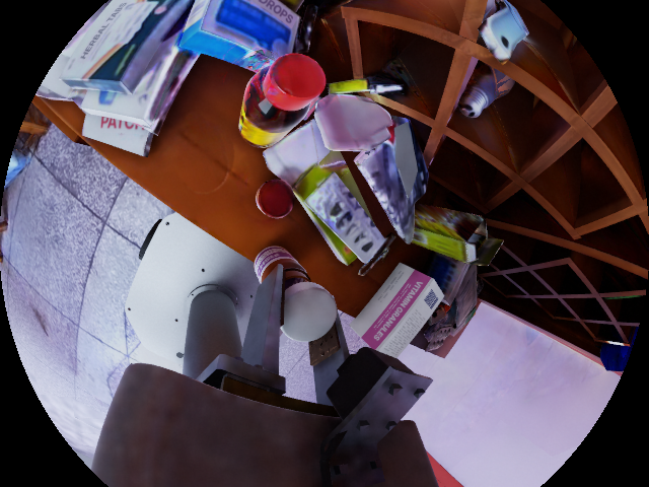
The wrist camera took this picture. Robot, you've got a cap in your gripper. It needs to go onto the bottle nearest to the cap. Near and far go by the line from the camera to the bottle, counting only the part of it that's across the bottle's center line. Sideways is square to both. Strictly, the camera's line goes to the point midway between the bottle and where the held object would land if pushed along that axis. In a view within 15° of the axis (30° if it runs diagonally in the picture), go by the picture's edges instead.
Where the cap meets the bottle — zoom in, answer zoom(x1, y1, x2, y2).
zoom(260, 250, 370, 360)
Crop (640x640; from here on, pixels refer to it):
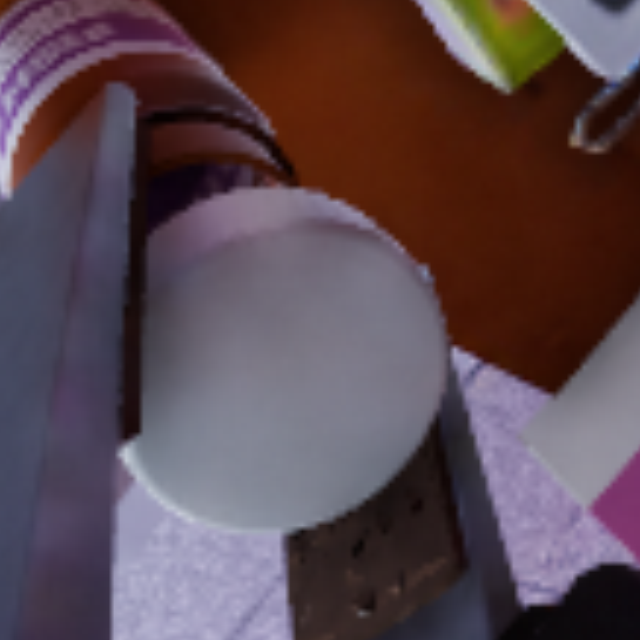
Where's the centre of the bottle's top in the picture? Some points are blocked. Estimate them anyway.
[200, 267]
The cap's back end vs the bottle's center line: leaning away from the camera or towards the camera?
Towards
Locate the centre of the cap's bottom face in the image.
[258, 345]
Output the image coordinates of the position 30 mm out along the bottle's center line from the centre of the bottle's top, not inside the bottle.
[294, 401]
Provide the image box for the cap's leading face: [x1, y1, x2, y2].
[91, 185, 413, 490]
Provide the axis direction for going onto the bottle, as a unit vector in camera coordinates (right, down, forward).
[-0.43, -0.26, 0.87]
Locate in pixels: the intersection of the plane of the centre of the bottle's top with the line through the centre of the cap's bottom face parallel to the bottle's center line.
[203, 266]
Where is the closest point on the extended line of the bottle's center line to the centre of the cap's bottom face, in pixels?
[255, 346]
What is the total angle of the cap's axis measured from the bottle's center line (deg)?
8°
